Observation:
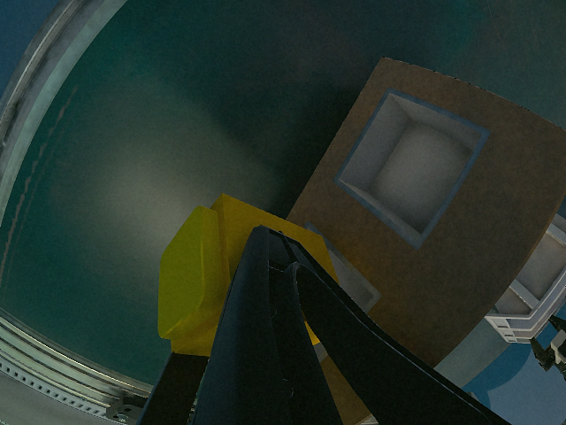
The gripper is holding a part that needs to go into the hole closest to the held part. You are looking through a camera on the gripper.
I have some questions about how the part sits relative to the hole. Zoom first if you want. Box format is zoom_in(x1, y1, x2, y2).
zoom_in(80, 95, 410, 425)
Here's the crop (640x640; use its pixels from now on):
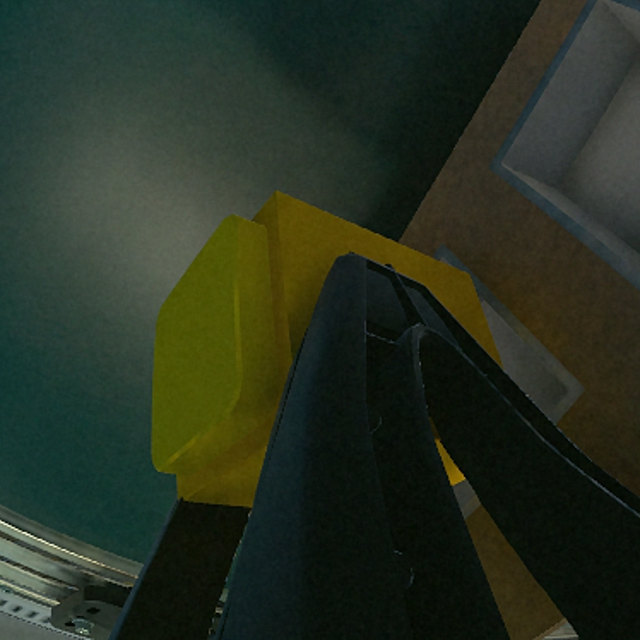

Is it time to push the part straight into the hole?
Not yet. Swing the part's tail end 10° down in the image, pivoting on its leading end. Twist it 17° counterclockwise, as seen from its tail end. Move the part 0.005 m away from the camera. Then push it straight in.

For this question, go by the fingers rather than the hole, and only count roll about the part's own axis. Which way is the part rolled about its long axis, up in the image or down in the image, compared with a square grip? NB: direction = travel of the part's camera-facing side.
Down

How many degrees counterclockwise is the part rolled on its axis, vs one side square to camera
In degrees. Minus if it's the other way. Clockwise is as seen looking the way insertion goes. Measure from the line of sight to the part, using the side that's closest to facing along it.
+33
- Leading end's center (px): (429, 398)
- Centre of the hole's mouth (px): (446, 391)
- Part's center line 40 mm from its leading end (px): (208, 352)
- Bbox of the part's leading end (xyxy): [356, 273, 532, 514]
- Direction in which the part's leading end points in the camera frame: [0.73, 0.33, 0.59]
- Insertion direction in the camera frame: [0.72, 0.17, 0.67]
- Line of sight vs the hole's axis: 40°
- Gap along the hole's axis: 0.010 m
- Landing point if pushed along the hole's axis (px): (467, 394)
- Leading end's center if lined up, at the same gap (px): (407, 394)
